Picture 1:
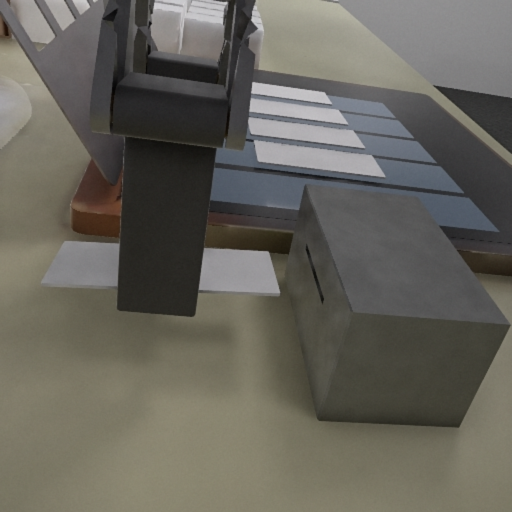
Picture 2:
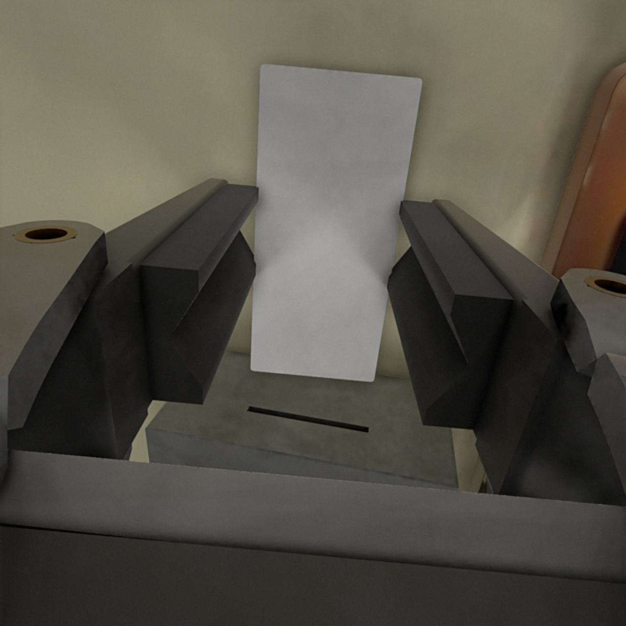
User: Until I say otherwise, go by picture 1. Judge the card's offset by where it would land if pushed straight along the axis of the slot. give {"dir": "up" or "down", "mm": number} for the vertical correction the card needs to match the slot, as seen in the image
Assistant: {"dir": "up", "mm": 1.4}

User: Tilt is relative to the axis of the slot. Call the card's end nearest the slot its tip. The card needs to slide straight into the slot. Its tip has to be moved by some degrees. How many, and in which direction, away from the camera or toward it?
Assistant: 2 degrees, away from the camera.

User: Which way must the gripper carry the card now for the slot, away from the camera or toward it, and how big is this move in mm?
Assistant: Toward the camera, 1.1 mm.

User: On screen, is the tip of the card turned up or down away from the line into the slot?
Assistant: up
